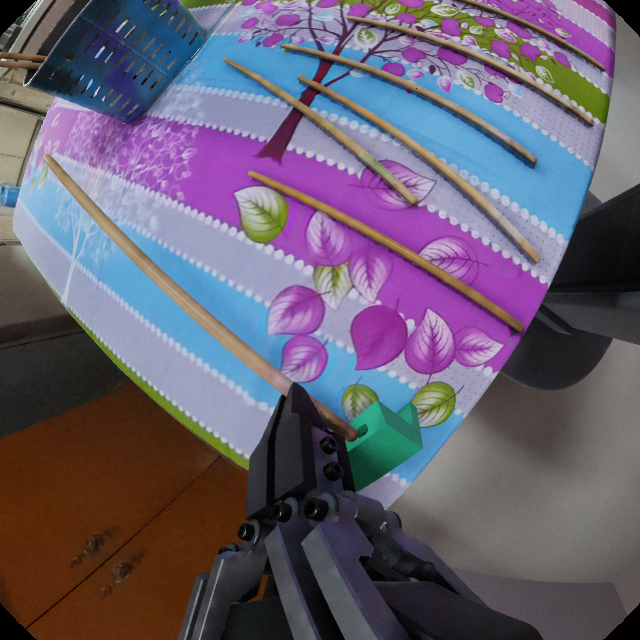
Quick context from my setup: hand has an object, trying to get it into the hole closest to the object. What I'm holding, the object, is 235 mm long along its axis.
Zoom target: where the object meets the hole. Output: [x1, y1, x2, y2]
[310, 390, 430, 510]
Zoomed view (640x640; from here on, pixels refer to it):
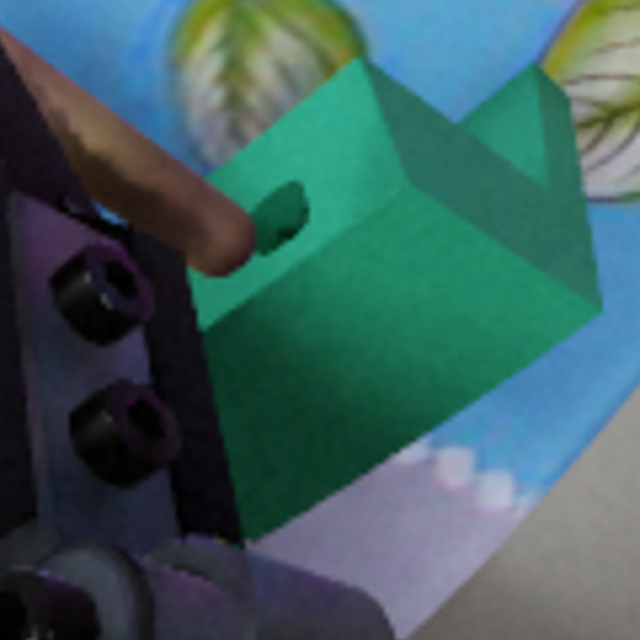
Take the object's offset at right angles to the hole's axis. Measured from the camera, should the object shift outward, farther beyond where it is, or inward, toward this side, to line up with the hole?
Outward
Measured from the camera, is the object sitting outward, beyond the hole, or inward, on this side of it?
Inward
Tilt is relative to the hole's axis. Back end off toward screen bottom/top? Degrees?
Toward screen top, 4°
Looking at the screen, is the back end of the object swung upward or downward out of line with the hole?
upward
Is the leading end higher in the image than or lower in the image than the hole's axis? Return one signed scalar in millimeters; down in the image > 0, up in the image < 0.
4.9
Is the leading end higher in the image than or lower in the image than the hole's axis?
lower
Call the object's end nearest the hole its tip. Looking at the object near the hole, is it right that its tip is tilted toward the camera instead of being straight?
Yes
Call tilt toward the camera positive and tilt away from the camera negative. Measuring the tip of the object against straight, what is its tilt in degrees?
+11°
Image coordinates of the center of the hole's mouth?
[278, 217]
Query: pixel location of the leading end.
[243, 256]
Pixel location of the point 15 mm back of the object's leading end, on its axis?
[117, 165]
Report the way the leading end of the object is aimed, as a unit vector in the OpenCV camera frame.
[0.75, 0.64, 0.13]
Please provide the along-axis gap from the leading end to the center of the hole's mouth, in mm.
12.7 mm
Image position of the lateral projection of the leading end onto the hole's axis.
[191, 163]
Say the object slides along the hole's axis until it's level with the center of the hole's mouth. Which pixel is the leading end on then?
[334, 308]
